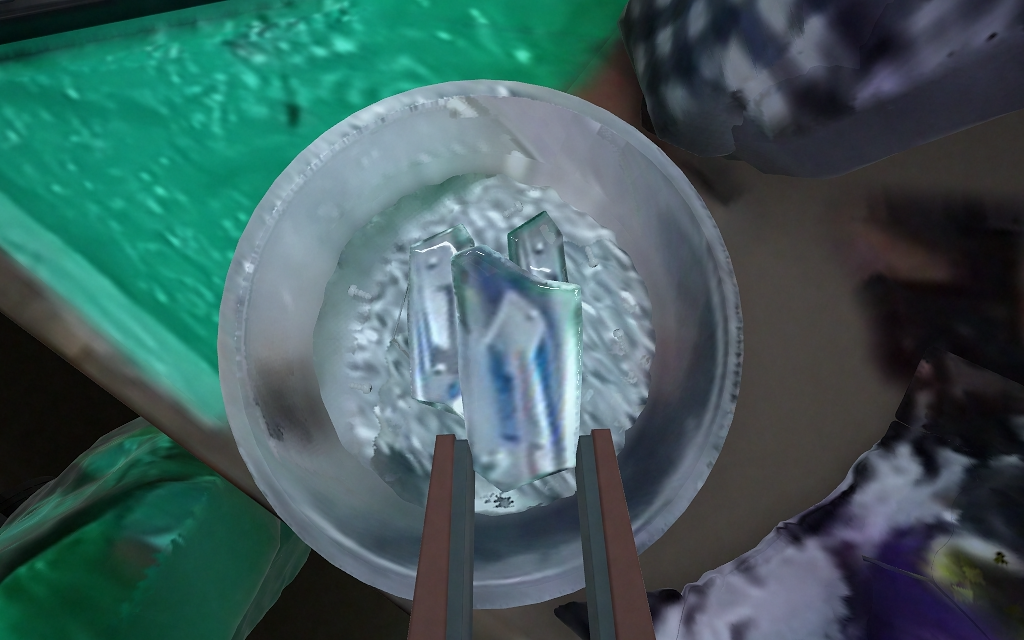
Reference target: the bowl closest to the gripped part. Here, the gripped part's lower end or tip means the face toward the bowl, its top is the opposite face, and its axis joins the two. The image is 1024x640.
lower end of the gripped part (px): (519, 390)
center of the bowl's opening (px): (492, 332)
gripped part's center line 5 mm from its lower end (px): (520, 397)
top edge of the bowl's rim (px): (493, 94)
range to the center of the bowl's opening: 14.3 cm
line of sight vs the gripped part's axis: 19 degrees
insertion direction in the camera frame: [-0.09, 0.08, 0.99]
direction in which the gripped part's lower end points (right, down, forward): [-0.01, -0.20, 0.98]
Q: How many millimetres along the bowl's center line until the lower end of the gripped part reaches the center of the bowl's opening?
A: Hard to tell from nearly end-on: probably 7 to 22 mm. A side view would settle it.
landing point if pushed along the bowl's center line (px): (514, 388)
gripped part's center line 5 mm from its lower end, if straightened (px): (521, 391)
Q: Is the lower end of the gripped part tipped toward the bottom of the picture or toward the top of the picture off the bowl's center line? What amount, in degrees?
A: 16 degrees up
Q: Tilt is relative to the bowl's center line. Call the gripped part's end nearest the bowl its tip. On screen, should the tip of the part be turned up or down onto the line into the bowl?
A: down
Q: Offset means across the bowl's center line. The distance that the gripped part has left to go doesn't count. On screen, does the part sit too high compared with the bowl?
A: No
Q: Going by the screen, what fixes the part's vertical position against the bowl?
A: Bring it higher
